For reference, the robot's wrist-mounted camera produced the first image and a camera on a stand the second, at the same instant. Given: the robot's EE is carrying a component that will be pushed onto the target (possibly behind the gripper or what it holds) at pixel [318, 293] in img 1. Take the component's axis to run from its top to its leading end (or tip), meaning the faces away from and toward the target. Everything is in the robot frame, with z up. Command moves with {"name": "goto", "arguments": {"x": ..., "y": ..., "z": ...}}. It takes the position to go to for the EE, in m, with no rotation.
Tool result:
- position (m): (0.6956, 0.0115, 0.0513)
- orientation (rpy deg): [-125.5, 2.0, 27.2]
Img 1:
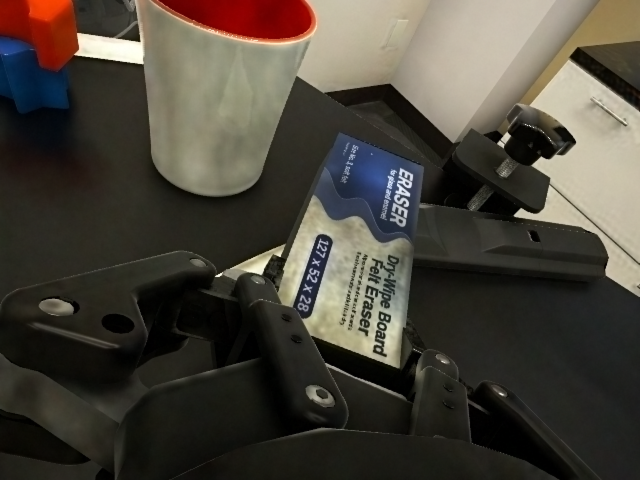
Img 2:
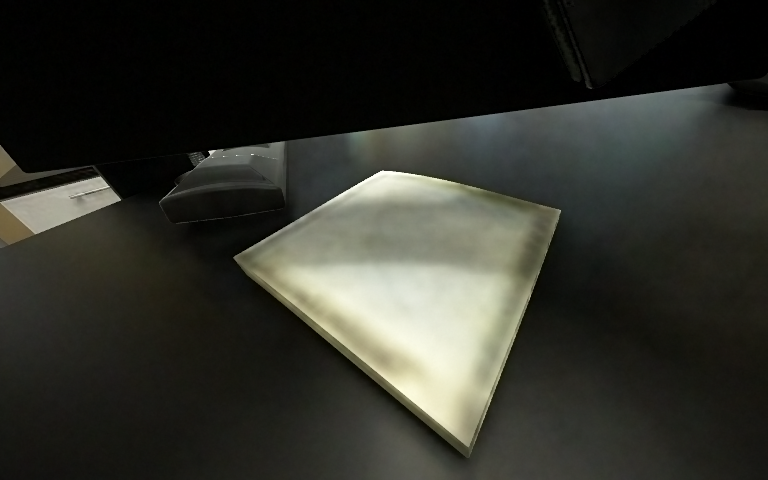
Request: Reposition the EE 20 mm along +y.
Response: {"name": "goto", "arguments": {"x": 0.6956, "y": 0.0315, "z": 0.0513}}
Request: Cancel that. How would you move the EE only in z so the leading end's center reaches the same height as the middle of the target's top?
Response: {"name": "goto", "arguments": {"x": 0.6956, "y": 0.0115, "z": 0.0182}}
